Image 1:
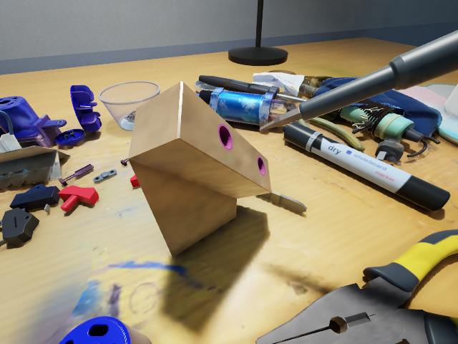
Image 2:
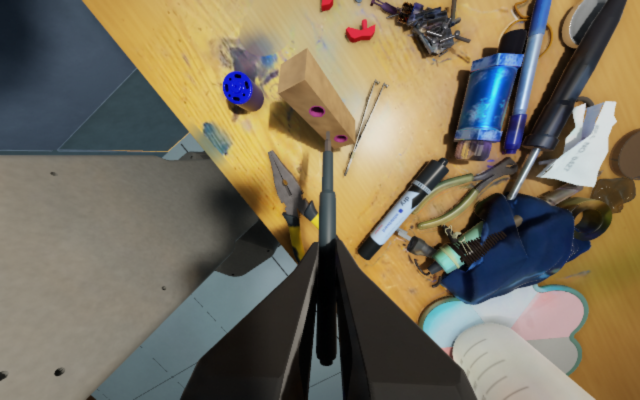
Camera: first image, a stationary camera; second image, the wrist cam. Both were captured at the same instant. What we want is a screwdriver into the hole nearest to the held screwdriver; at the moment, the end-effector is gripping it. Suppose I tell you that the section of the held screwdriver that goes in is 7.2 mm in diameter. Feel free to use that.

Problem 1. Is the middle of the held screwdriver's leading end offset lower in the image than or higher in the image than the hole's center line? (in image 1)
lower

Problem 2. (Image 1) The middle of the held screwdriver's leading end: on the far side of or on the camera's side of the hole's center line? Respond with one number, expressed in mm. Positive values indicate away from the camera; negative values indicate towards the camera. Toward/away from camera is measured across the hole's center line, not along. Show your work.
Image 1: leading end at (259, 129), hole at (225, 137)
Image 2: leading end at (328, 131), hole at (317, 111)
Let g be the gap along the axis, d the offset away from image 1's camera, and s the offset downward in image 1
s ≈ 1.7 mm
In image 1 it looks 14.8 mm out along the axis: 0.89 g + 0.45 d - 0.01 s = 14.8
In image 2 it looks 8.6 mm across the axis (right is positive): 0.94 d - 0.34 s = 8.6
Solving: g = 11.7 mm, d = 9.8 mm
Answer: 9.8

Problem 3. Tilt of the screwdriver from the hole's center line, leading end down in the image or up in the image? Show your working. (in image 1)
Leading end at (259, 129)
50 mm back along its center line: (409, 69)
If it were straight, that would be at (411, 76)
The difference has a component of 7.1 px up in the image
At about 3.37 px/mm, that's 7.1 / 3.37 = 2.1 mm
Its rear end leans asin(2.1 / 50) = 2° that way, so its leading end points down in the image
Answer: down
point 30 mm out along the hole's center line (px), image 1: (300, 110)
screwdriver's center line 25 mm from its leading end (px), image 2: (327, 163)
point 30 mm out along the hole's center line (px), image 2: (314, 150)
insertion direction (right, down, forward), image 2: [0.04, -0.96, 0.27]
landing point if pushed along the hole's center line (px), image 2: (328, 117)
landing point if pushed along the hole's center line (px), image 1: (236, 137)

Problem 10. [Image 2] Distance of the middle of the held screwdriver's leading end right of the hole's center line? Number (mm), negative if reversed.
8.4
